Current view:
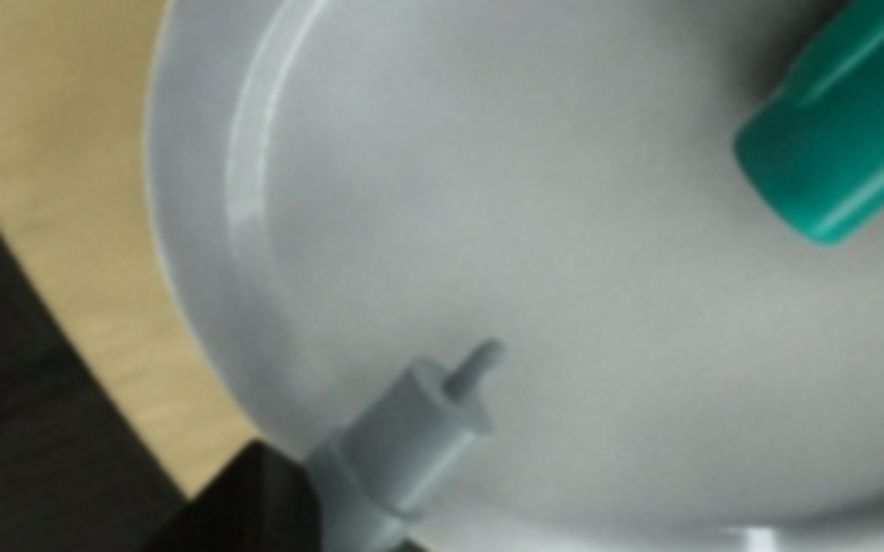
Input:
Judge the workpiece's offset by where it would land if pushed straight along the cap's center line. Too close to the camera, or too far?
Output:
Too close.
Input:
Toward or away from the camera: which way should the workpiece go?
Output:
Away from the camera
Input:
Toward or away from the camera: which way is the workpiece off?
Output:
Toward the camera
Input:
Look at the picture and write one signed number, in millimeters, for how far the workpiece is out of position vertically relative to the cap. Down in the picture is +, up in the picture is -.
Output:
-5.8 mm
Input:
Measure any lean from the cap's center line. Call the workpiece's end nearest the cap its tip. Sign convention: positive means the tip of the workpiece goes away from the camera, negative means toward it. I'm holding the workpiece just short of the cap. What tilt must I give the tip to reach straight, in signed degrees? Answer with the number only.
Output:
-10
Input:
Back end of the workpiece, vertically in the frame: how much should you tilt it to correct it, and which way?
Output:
5°, up
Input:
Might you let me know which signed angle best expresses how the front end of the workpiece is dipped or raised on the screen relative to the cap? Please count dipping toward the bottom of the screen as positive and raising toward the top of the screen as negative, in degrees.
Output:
-5°
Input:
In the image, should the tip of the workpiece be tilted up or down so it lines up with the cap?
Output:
down
